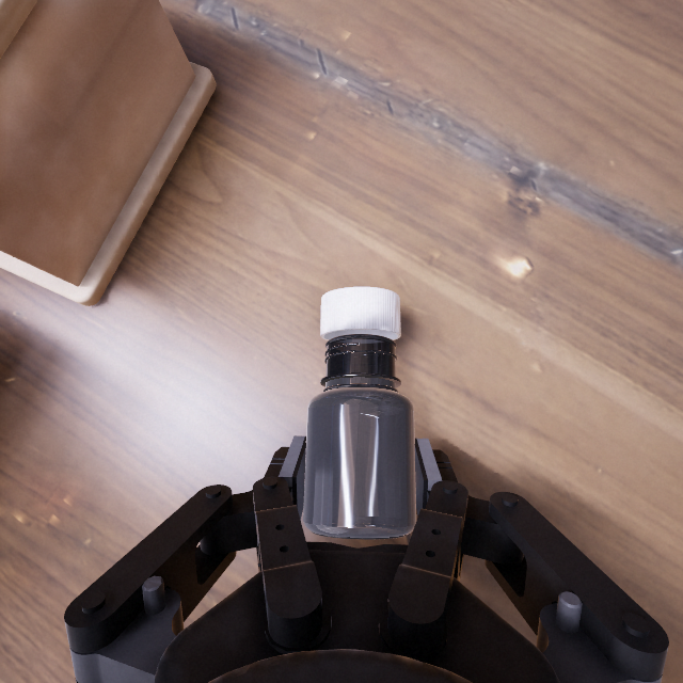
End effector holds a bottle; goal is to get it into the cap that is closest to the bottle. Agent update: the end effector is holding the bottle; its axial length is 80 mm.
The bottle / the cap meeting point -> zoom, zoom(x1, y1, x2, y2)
zoom(210, 240, 500, 530)
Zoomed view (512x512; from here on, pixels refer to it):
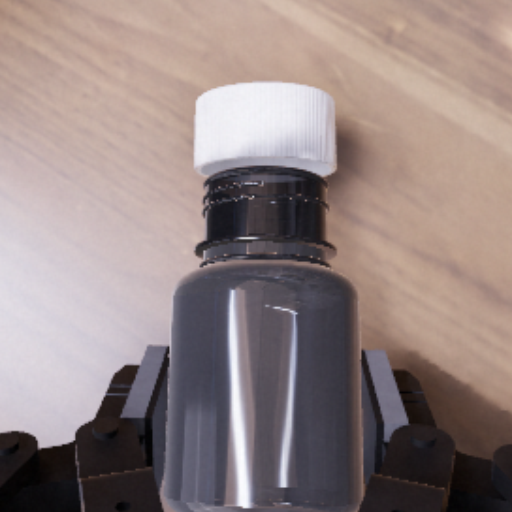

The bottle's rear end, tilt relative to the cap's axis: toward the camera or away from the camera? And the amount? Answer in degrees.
toward, 6°

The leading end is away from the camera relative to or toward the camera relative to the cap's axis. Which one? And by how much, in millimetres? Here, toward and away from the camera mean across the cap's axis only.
Can't tell exactly from this view: probably between 5.0 mm toward and 6.0 mm away. A closer look or another angle would help.
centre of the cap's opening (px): (265, 170)
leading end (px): (265, 183)
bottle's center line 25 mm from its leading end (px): (265, 278)
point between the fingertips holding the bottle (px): (264, 390)
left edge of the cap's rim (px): (199, 170)
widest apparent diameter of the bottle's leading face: 125 px
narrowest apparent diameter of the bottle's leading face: 36 px
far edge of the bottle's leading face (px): (265, 199)
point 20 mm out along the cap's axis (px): (265, 247)
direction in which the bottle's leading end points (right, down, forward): [0.02, -0.96, 0.29]
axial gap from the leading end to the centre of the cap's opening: 3.1 mm
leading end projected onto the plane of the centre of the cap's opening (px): (265, 171)
